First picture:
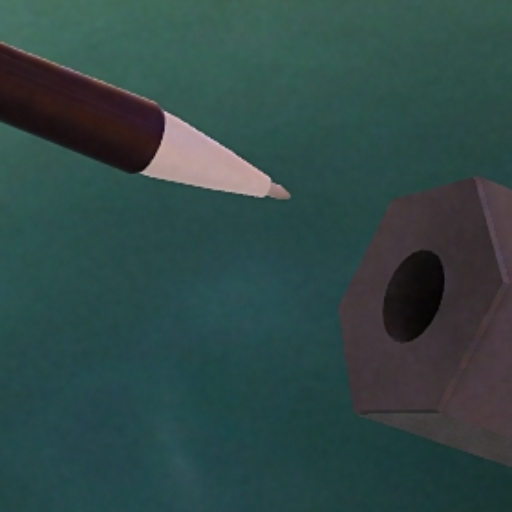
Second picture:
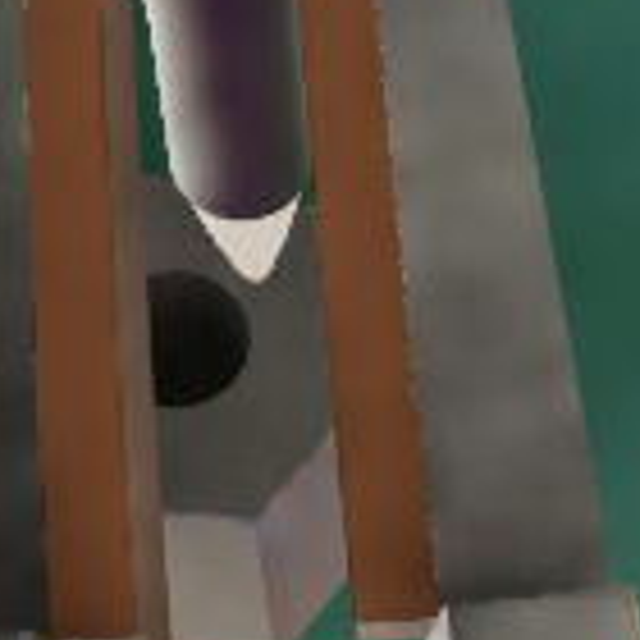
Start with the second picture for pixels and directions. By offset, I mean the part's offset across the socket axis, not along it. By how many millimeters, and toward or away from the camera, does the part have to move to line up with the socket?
3.5 mm away from the camera.

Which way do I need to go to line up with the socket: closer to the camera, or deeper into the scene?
Deeper into the scene.

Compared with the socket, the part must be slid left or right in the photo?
Left
